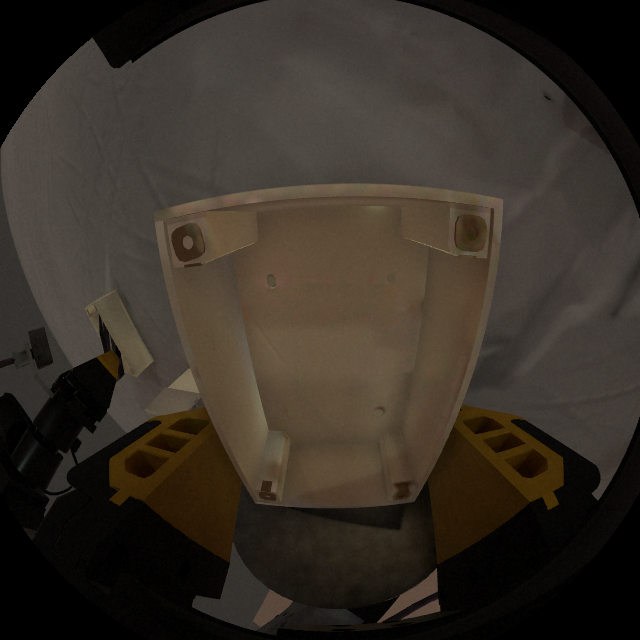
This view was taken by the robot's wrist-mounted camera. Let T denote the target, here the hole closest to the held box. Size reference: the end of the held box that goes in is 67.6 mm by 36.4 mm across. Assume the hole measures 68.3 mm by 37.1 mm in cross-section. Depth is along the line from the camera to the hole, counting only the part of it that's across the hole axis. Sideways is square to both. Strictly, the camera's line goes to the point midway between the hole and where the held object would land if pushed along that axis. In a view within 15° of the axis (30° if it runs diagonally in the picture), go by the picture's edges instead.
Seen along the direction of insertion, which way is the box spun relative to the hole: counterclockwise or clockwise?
It's spun counterclockwise.

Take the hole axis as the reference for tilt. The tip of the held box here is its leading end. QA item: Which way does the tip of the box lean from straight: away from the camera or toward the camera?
The tip leans 7° away from the camera.

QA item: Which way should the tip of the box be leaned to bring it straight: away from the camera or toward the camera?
The tip should be leaned 7° toward the camera.

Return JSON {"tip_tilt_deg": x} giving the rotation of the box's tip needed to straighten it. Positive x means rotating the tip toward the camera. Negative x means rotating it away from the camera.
{"tip_tilt_deg": 7}

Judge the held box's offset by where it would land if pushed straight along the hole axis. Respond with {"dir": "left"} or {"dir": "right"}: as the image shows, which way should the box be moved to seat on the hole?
{"dir": "left"}

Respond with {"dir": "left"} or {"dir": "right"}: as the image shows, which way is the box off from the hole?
{"dir": "right"}

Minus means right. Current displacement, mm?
-1.6 mm

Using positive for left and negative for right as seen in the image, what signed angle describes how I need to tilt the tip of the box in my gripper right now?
-13°

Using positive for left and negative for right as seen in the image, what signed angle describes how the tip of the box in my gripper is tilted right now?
13°

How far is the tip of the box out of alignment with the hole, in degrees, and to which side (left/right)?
13 degrees, left
